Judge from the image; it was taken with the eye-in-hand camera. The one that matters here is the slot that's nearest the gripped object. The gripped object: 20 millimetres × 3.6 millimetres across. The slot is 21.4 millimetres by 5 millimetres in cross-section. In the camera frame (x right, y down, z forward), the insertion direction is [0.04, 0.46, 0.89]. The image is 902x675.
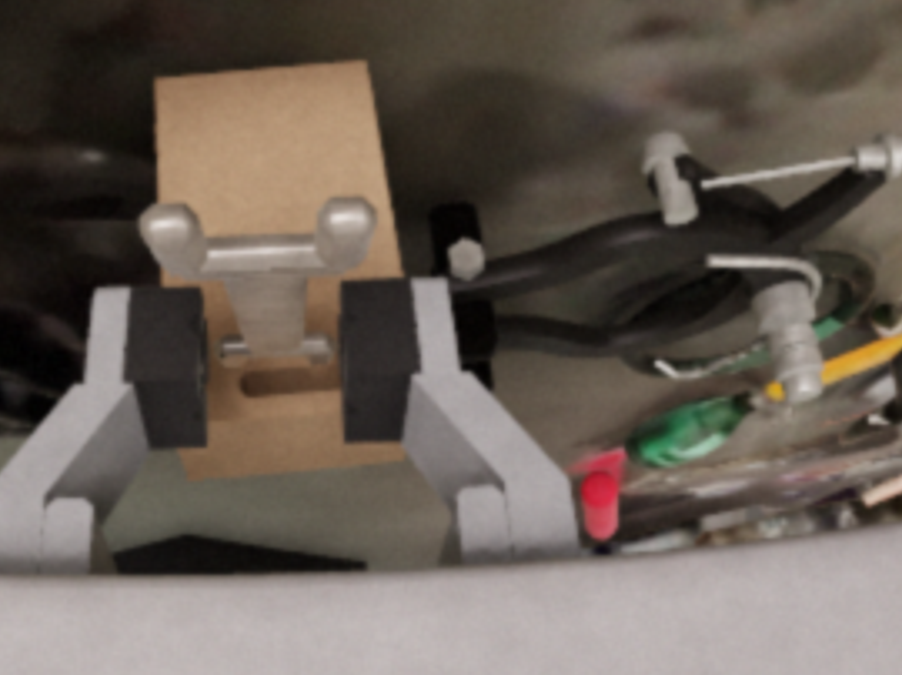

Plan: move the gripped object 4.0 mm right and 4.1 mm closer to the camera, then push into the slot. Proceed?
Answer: No. Swing the gripped object's back end 15 degrees farther from the camera, pivoting on its leading end. Turn it 4 degrees counterclockwise, as seen from its back end. Then make that move, and guide it straight in.
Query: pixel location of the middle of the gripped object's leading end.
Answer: (276, 356)
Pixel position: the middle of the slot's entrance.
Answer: (299, 379)
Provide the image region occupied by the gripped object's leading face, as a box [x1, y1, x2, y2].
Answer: [219, 344, 333, 368]
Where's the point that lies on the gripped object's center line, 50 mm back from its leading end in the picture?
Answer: (270, 312)
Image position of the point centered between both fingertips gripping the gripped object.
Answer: (271, 300)
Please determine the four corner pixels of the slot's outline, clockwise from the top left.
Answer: (238, 372), (358, 361), (362, 387), (240, 398)
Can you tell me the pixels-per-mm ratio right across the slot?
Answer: 5.7
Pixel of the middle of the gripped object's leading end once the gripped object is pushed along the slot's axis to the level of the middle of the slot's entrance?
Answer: (276, 358)
